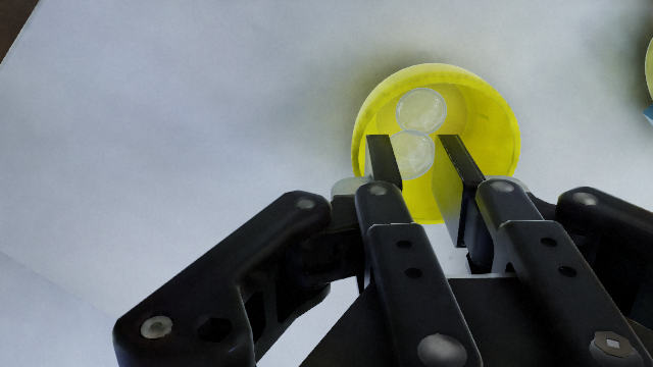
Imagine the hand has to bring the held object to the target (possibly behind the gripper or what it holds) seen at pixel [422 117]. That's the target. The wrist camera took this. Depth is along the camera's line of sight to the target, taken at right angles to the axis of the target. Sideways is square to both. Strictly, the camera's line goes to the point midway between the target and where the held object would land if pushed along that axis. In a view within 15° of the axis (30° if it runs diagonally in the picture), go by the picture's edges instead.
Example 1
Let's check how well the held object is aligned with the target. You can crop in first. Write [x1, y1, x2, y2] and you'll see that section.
[340, 80, 470, 210]
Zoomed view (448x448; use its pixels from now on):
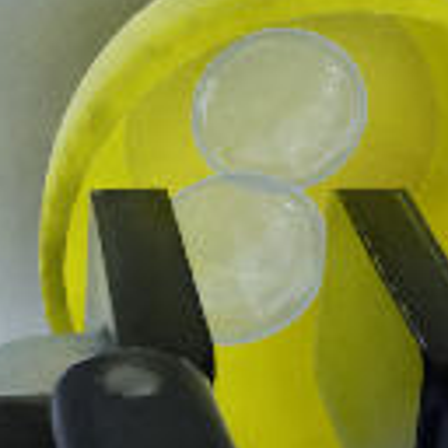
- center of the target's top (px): [285, 129]
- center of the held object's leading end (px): [229, 244]
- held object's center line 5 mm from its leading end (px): [236, 275]
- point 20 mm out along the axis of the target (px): [314, 207]
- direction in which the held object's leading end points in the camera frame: [-0.02, -0.65, 0.76]
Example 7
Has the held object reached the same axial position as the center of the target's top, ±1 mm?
no
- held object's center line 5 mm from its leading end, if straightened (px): [235, 267]
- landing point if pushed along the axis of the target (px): [203, 147]
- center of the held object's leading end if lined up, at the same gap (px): [321, 225]
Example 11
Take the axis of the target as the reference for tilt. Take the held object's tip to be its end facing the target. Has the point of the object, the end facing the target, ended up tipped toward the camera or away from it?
Toward the camera
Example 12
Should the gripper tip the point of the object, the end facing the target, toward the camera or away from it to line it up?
Away from it
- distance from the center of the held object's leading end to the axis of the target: 9 mm
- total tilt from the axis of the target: 10.5 deg
